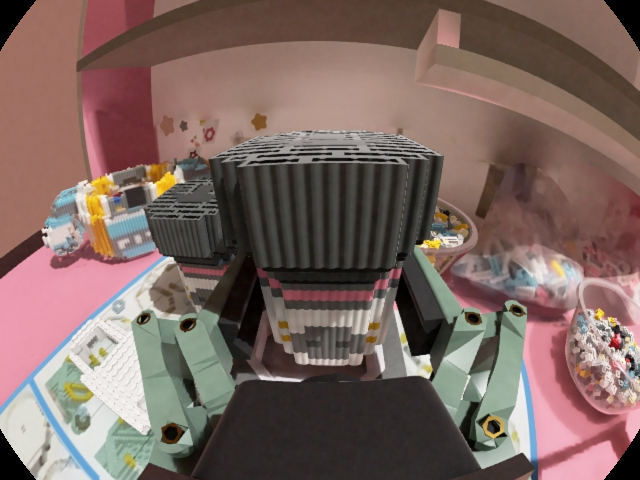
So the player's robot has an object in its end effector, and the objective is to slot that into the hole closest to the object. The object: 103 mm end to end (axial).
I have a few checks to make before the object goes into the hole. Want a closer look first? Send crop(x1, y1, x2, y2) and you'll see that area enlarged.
crop(140, 130, 490, 480)
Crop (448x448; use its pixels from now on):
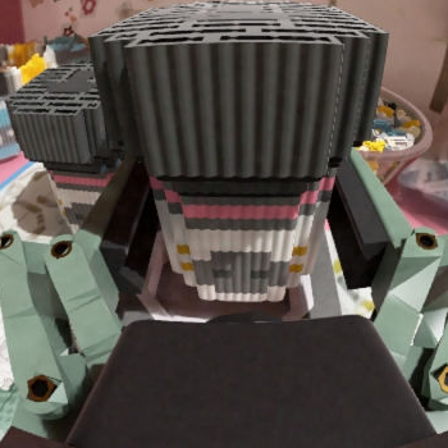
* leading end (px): (243, 254)
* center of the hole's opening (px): (225, 271)
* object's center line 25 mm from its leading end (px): (242, 214)
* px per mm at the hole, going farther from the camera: 1.8
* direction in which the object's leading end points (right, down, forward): [0.03, 0.87, 0.49]
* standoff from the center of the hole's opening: 5.2 mm
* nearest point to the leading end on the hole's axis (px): (226, 264)
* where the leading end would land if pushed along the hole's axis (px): (241, 261)
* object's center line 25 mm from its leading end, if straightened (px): (248, 215)
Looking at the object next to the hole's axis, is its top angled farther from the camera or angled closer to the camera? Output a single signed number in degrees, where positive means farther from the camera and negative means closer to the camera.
1
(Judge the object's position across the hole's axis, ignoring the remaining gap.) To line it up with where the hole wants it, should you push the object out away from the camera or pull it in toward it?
Pull in
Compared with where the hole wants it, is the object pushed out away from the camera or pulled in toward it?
Pushed out
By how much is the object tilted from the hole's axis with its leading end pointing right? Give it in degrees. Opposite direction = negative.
6
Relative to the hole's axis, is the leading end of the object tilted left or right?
right
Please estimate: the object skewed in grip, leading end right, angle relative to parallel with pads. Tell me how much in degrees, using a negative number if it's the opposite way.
-1
